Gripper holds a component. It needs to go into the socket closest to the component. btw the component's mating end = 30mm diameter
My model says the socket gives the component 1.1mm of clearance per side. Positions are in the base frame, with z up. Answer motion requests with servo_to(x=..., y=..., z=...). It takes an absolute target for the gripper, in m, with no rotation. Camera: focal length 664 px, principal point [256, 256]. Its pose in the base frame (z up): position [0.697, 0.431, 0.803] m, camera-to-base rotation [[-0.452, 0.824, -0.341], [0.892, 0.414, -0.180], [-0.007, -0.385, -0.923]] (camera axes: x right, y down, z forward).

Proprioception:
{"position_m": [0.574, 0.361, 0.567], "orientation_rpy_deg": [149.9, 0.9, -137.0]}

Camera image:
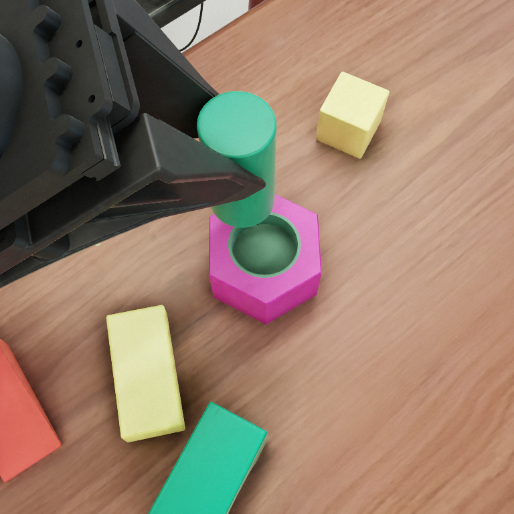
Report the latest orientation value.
[149.9, 0.9, -137.0]
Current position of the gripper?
[0.574, 0.361, 0.567]
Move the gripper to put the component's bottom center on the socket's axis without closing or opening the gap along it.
servo_to(x=0.580, y=0.376, z=0.567)
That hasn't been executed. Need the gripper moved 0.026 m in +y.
servo_to(x=0.574, y=0.387, z=0.567)
